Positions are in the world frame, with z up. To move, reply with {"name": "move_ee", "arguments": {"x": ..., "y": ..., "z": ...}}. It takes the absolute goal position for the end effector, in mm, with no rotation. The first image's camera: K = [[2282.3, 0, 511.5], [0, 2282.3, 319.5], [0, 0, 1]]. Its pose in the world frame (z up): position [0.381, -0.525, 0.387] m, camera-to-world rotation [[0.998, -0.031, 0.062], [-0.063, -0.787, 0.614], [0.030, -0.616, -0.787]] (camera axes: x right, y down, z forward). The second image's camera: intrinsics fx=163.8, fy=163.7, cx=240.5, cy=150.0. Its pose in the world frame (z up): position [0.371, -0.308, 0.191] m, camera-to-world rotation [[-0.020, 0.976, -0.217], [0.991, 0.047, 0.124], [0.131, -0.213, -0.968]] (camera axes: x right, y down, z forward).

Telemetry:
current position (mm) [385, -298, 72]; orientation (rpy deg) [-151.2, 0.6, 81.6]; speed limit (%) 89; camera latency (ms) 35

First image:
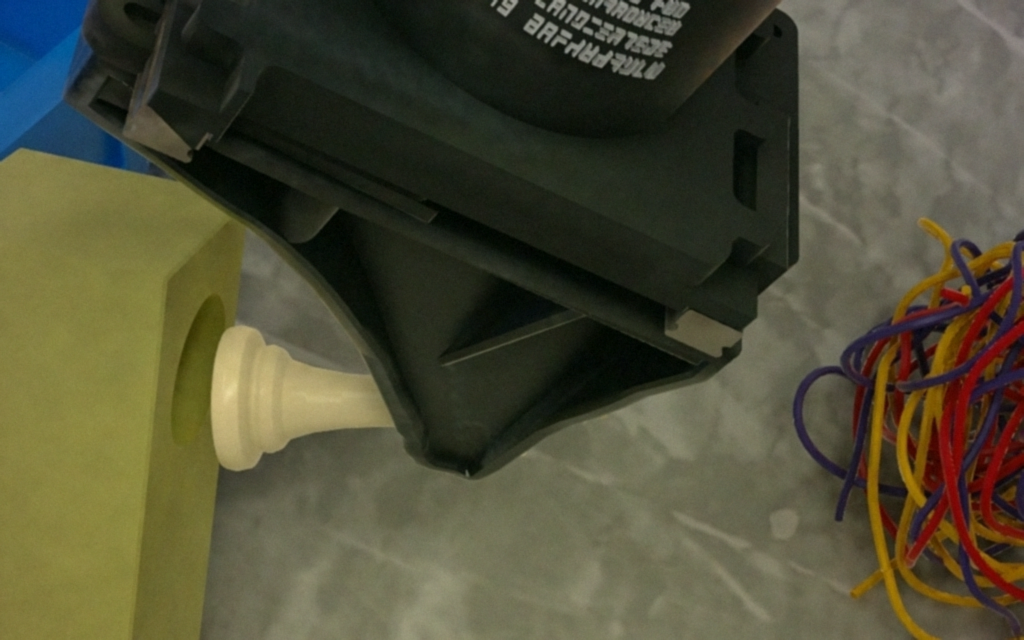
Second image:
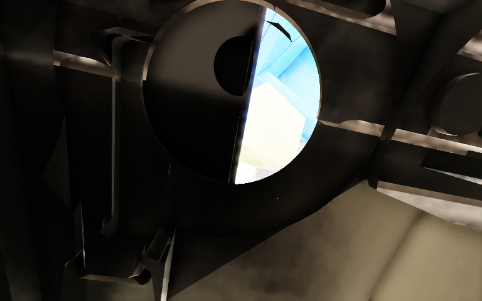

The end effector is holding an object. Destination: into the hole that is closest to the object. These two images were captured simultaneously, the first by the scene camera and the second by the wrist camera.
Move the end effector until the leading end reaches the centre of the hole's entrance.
{"name": "move_ee", "arguments": {"x": 380, "y": -293, "z": 73}}
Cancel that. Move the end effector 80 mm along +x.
{"name": "move_ee", "arguments": {"x": 465, "y": -298, "z": 72}}
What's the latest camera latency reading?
35 ms
